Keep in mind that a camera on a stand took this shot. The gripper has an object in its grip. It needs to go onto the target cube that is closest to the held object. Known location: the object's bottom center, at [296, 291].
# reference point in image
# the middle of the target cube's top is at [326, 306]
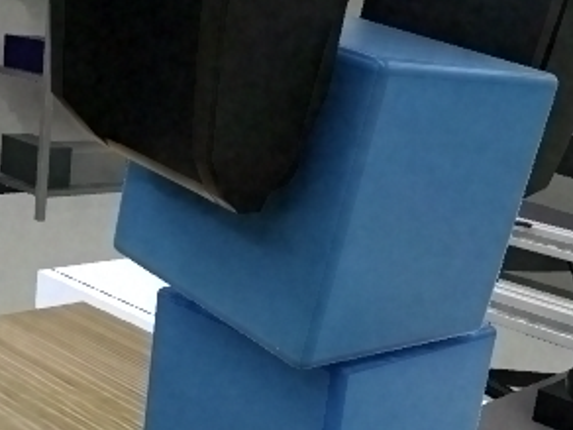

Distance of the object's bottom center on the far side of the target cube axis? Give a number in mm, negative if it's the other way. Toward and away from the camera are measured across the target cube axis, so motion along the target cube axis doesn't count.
-5
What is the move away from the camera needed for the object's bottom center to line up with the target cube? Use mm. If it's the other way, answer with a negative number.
+5
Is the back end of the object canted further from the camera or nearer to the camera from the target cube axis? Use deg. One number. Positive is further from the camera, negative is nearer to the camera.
-4.1
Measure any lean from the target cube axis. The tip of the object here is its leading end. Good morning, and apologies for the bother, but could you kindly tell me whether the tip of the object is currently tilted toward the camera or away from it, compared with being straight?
Away
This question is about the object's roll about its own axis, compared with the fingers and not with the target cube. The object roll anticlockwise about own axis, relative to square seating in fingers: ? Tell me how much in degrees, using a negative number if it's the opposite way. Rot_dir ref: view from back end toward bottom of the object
-0.3
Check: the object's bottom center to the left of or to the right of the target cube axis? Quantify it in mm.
left, 4 mm
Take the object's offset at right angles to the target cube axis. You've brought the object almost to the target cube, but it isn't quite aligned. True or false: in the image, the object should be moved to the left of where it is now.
False
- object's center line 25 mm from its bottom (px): [351, 66]
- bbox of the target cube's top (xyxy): [151, 261, 502, 370]
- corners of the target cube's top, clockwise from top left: [151, 286], [315, 261], [502, 326], [342, 370]
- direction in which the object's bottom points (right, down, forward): [-0.20, 0.93, 0.32]
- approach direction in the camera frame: [-0.11, 0.96, 0.24]
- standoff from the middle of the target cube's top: 3 mm
